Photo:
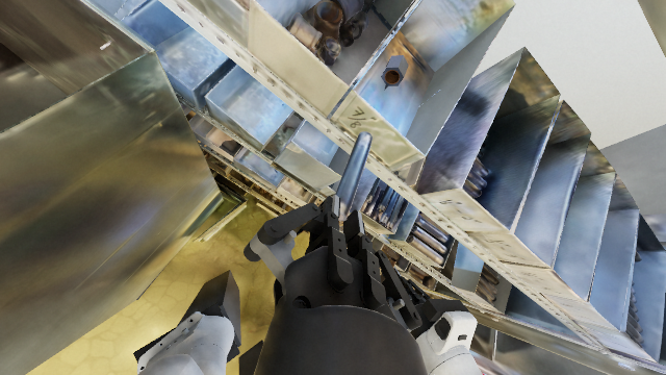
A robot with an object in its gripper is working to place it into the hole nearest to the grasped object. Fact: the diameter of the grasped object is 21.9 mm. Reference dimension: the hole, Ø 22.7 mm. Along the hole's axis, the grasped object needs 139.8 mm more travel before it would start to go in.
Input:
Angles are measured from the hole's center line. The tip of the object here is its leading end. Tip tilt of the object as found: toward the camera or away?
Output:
As found, the tip is tilted 7.8° away from the camera.

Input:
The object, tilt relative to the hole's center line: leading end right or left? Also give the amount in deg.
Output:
3.1° left

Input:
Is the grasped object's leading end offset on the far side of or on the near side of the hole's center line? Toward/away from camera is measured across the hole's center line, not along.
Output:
near side

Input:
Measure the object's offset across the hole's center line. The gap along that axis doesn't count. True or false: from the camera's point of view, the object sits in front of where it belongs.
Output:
True
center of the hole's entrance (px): (392, 77)
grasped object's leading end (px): (365, 137)
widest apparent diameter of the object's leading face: 15 px
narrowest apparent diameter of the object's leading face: 11 px
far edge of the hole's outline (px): (389, 83)
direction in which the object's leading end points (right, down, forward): [0.32, -0.80, 0.50]
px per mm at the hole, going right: 0.6
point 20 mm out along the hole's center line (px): (388, 84)
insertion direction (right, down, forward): [0.39, -0.84, 0.38]
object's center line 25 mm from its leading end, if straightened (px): (359, 151)
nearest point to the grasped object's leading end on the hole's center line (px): (364, 139)
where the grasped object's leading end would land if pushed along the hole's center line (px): (393, 74)
